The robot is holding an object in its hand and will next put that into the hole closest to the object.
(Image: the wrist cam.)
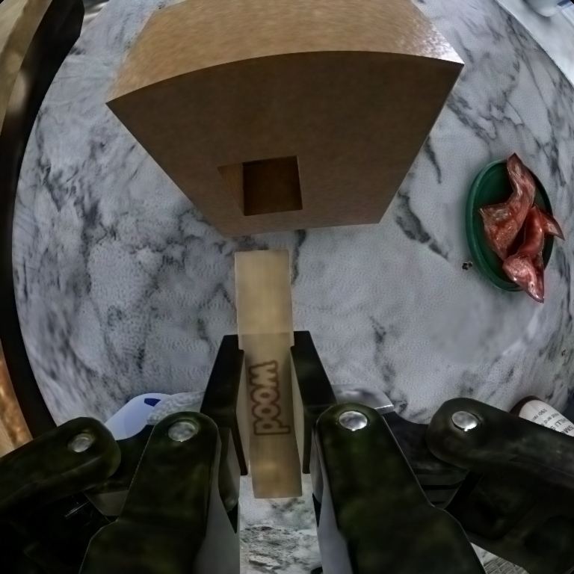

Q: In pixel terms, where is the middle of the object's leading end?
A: (263,258)
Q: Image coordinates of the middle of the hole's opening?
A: (266,190)
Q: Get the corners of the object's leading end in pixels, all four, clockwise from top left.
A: (234,251), (288,248), (286,264), (244,266)
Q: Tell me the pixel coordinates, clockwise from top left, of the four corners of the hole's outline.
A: (216,166), (298,155), (302,209), (244,216)
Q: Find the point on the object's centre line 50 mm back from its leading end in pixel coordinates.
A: (272,415)
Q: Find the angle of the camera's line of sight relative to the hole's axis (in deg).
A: 60 degrees
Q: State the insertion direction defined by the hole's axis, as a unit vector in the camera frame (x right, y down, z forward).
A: [-0.08, -0.98, 0.17]
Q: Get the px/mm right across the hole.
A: 3.6
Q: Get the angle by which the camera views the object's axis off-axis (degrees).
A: 79 degrees
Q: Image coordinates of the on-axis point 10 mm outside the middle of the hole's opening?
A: (268,223)
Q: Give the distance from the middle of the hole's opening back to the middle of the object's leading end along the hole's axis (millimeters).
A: 15 mm
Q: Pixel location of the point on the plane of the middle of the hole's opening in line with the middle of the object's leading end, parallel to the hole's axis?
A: (261,215)
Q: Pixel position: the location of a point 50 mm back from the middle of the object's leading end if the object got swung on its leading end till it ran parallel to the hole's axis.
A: (275,419)
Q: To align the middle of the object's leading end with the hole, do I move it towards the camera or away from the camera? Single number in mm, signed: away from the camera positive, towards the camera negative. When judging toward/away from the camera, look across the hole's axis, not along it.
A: -16
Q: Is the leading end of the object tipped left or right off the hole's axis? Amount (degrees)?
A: right, 1 degree
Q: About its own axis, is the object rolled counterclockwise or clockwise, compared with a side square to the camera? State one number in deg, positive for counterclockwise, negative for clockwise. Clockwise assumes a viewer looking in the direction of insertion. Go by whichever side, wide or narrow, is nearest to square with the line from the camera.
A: 2
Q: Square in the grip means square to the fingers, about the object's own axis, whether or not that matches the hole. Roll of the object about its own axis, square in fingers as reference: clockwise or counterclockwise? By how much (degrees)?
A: counterclockwise, 2 degrees
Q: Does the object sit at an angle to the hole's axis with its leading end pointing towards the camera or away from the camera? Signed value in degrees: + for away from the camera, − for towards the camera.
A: -5
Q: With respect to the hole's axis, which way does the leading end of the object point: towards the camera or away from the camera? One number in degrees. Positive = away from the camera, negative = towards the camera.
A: -5
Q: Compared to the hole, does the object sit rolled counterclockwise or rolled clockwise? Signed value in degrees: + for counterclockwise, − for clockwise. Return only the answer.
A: -7
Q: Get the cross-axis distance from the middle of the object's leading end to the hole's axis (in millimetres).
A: 16 mm
